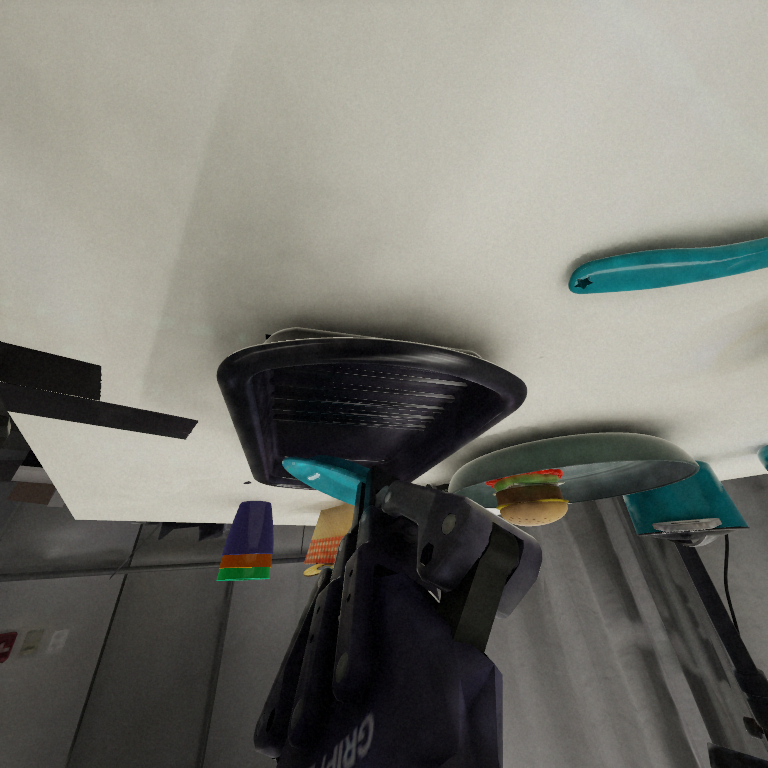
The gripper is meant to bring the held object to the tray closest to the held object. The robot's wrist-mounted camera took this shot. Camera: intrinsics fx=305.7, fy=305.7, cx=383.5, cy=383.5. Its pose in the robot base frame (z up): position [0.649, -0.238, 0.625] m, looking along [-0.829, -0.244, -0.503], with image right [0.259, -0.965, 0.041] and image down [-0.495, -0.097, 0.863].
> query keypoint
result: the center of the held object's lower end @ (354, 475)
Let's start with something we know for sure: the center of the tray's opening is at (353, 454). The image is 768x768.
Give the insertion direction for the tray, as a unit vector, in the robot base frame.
[0.00, 0.00, -1.00]
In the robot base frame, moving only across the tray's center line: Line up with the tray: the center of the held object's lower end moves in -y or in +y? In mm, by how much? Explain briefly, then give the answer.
Move right ≈ -0.5 mm, along [0.18, -0.98, 0.00]
Move away from the camera ≈ -1.8 mm, along [-0.98, -0.18, 0.00]
y: -0.5 × -0.98 + -1.8 × -0.18 = 0.8 mm
So: +y, 0.8 mm
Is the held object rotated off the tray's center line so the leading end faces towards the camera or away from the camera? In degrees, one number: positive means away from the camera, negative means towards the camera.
1
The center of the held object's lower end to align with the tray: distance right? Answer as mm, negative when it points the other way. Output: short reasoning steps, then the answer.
Leading end at (354, 475), tray at (353, 454)
Gap along the axis ≈ 14.7 mm
Pushed straight in, it lands at (354, 455)
Its miss has a component of 0.7 px right
Scale that way ≈ 1.36 px/mm
Offset = 0.7 / 1.36 = 0.5 mm
So: -0.5
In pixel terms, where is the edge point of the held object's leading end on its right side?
(398, 492)
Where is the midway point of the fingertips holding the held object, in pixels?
(379, 482)
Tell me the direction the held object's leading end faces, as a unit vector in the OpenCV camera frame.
[0.32, -0.79, 0.52]
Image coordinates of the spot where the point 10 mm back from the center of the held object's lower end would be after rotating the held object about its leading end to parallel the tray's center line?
(354, 490)
